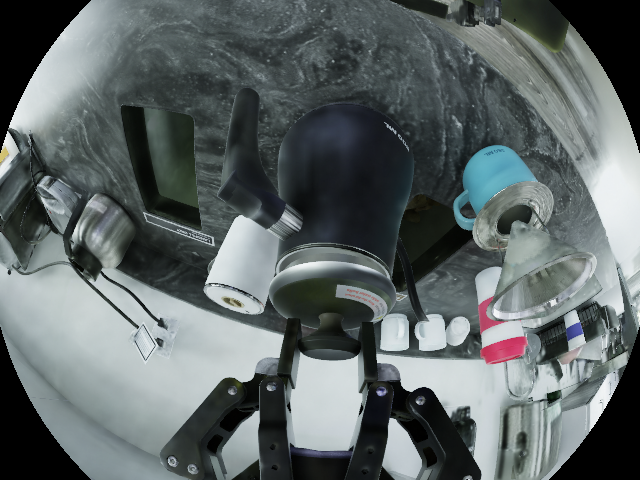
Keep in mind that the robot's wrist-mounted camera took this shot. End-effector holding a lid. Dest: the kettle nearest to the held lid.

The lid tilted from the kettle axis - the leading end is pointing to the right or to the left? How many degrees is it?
left, 4°

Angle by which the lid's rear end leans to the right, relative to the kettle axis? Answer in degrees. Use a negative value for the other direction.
4

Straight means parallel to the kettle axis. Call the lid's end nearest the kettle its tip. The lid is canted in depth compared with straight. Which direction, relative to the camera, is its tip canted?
Away from the camera

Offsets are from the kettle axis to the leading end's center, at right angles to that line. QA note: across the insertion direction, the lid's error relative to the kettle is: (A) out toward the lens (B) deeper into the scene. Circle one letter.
A

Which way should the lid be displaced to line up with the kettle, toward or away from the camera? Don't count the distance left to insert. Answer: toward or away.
away

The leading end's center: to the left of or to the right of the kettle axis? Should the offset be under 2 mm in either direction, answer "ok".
ok

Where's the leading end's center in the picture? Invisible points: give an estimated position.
(333, 285)

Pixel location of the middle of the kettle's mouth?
(332, 282)

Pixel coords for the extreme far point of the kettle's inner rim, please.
(329, 303)

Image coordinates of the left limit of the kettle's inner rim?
(278, 274)

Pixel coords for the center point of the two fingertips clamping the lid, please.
(330, 328)

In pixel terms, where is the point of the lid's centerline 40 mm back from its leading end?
(329, 343)

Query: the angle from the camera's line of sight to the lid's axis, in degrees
59°

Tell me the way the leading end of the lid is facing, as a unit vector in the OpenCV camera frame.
[0.07, -0.74, 0.67]

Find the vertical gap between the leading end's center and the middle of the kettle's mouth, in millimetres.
4.1 mm

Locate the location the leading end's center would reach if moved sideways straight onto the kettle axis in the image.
(331, 287)

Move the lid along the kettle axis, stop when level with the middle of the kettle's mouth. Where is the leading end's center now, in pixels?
(333, 279)
